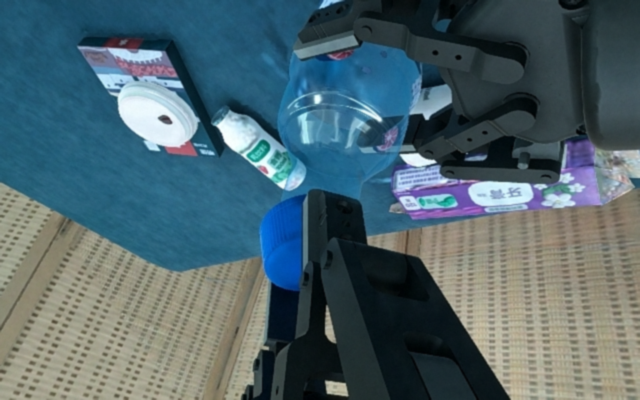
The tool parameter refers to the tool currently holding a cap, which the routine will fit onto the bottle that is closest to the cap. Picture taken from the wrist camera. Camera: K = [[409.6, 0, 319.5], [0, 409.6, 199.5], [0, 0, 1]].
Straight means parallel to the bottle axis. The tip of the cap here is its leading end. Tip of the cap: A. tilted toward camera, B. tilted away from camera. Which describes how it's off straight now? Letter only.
B
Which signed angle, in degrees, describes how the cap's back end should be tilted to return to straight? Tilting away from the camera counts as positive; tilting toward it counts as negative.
+15°
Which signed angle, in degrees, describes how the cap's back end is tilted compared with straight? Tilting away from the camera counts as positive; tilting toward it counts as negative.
-15°
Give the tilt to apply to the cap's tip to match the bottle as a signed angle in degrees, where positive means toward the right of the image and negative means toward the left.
+21°
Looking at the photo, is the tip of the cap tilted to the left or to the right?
To the left.
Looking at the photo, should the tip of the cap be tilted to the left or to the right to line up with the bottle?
To the right.
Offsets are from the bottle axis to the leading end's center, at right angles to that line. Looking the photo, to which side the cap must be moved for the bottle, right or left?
Right
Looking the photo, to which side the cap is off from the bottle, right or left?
Left
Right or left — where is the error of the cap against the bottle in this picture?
Left
